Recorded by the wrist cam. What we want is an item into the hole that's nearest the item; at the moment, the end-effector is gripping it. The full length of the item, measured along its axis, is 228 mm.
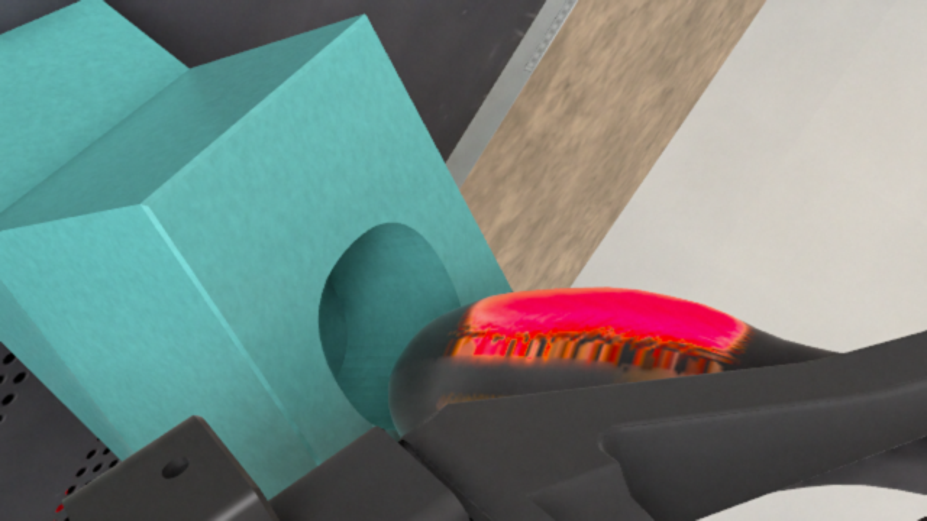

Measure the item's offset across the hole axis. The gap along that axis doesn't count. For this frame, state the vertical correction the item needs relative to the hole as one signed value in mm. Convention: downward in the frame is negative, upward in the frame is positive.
+10.7 mm
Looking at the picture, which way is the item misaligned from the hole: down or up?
Down
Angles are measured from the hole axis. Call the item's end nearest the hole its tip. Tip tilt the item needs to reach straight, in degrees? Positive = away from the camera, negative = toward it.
+7°
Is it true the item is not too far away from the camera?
Yes
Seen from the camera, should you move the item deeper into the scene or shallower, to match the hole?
Deeper
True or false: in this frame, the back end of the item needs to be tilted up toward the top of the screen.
True
